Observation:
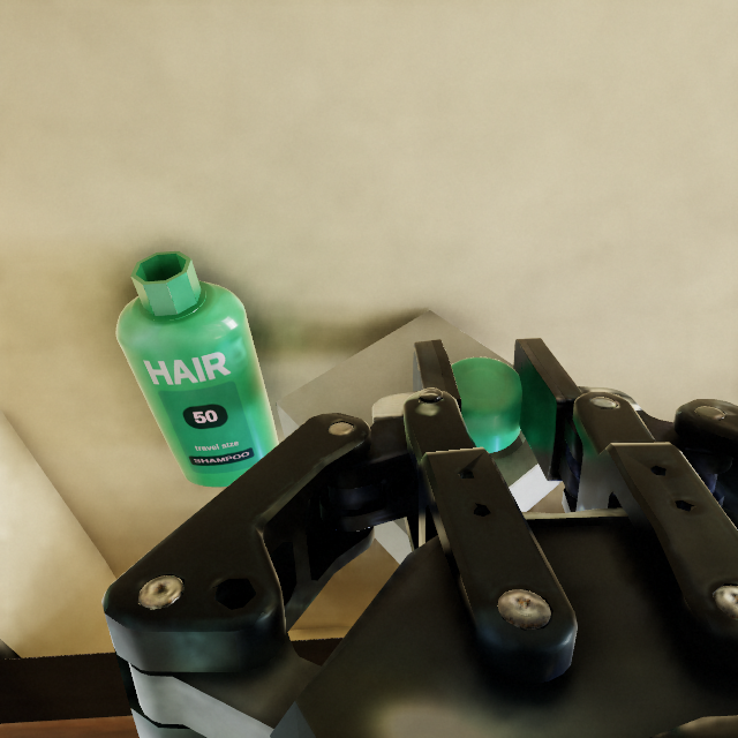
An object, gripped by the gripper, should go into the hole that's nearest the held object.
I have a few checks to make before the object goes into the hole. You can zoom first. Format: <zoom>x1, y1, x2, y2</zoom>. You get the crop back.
<zoom>390, 320, 570, 500</zoom>
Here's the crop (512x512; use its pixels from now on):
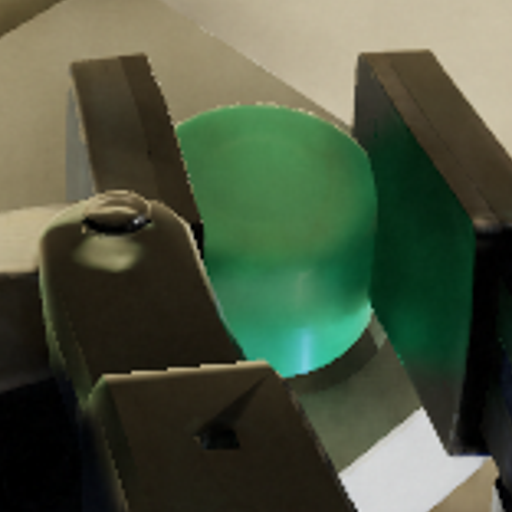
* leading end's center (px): (251, 288)
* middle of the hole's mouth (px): (269, 302)
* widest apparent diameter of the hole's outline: 240 px
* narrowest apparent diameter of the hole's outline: 179 px
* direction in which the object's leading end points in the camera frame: [0.07, 0.73, 0.68]
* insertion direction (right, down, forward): [0.07, 0.72, 0.69]
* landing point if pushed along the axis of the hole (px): (247, 333)
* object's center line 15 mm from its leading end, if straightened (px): (258, 181)
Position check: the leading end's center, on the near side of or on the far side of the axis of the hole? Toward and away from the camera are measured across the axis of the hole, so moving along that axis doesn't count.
near side
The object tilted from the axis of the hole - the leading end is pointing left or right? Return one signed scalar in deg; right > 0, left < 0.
0
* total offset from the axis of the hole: 5 mm
